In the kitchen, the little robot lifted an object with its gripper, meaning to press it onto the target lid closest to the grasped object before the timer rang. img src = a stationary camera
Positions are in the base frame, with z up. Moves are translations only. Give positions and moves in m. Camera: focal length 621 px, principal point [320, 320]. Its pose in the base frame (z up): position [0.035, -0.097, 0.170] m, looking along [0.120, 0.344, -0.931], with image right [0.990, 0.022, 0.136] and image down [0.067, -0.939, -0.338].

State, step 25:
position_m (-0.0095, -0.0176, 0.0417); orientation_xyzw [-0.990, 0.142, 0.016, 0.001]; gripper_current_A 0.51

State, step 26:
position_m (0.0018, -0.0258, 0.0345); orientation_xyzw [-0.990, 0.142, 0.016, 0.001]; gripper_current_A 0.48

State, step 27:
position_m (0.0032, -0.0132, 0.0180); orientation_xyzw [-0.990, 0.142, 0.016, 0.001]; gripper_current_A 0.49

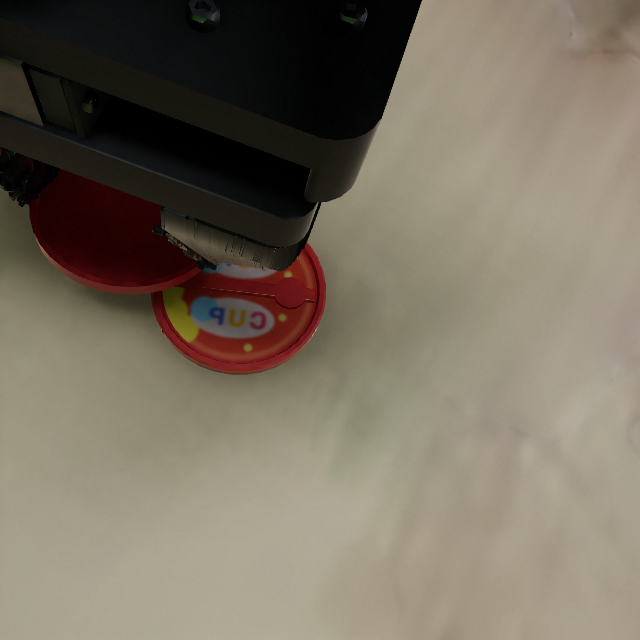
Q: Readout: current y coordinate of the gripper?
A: -0.0132

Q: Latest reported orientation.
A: [-0.990, 0.142, 0.016, 0.001]

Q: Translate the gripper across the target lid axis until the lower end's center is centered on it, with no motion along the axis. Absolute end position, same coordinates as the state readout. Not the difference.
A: (0.0330, -0.0264, 0.0180)
